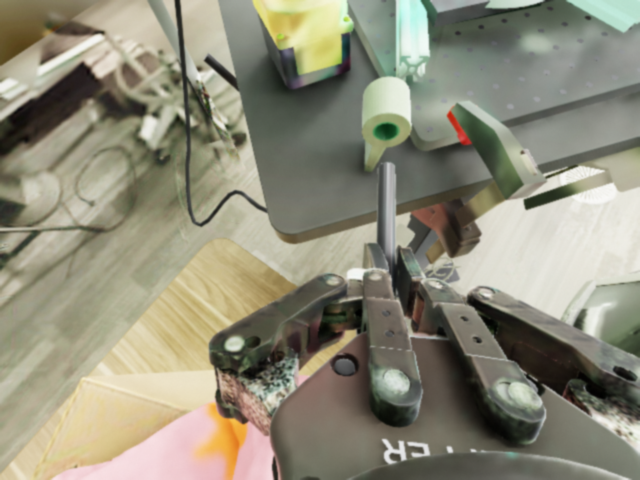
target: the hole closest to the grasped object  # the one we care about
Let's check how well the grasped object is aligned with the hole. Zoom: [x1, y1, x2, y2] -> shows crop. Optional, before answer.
[310, 70, 450, 210]
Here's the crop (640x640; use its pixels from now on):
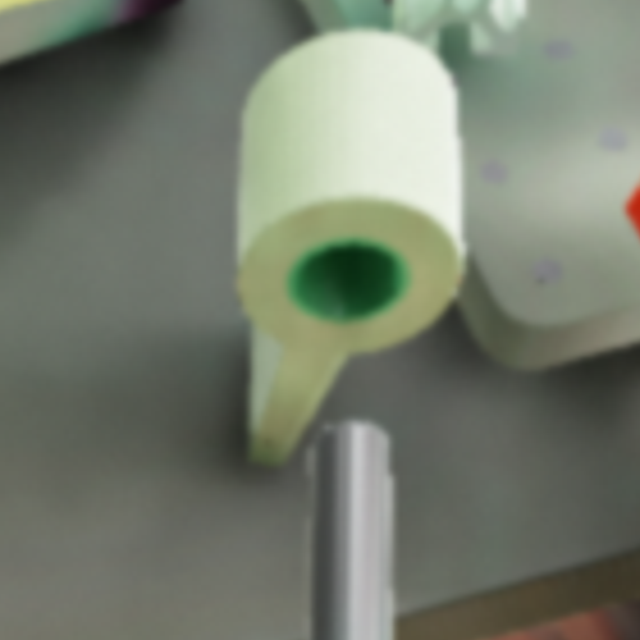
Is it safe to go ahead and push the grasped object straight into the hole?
No. Move the grasped object 0.0070 m away from the camera. Then slide it straight in.
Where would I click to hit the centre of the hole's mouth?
(347, 282)
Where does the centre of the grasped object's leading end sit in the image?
(349, 440)
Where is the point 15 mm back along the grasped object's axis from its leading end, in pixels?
(349, 527)
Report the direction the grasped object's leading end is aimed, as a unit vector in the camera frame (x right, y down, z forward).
[0.09, -0.91, 0.39]
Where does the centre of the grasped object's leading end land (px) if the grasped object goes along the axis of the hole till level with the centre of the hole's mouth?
(349, 249)
